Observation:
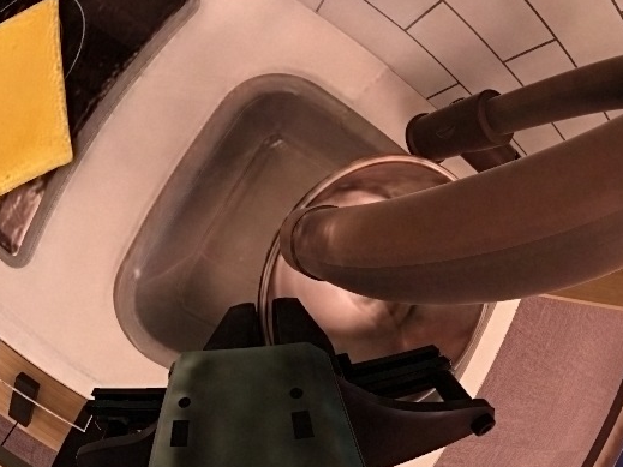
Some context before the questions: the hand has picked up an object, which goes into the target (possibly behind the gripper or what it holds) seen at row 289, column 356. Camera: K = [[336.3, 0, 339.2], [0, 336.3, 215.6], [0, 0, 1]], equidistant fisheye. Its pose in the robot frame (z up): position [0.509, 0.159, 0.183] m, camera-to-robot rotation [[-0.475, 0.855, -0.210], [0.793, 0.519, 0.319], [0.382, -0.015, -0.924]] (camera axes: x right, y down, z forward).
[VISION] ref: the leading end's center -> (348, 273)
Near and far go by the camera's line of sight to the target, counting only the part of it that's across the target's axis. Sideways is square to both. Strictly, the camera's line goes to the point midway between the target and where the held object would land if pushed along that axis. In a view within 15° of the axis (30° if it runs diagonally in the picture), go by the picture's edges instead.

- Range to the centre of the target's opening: 20.0 cm
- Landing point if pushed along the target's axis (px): (340, 270)

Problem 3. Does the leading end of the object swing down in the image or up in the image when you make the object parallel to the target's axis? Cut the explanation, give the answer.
Down

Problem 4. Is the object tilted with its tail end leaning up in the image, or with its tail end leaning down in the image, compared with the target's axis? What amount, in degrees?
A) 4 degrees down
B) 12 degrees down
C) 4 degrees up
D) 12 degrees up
A

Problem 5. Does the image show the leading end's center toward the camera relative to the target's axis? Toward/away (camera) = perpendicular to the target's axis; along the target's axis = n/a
Yes

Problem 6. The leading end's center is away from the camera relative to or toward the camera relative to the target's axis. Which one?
Toward

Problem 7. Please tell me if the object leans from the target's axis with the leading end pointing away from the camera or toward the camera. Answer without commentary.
Toward

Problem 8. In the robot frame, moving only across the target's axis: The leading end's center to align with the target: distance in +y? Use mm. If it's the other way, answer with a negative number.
+15.3

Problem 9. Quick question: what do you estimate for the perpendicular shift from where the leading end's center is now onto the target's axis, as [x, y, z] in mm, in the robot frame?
[5.0, 15.3, 0.0]

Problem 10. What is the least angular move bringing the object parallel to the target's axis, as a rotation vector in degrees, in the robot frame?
[4, -4, 0]

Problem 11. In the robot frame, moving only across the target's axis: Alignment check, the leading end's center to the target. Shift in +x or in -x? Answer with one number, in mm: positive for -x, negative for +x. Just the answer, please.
-5.0
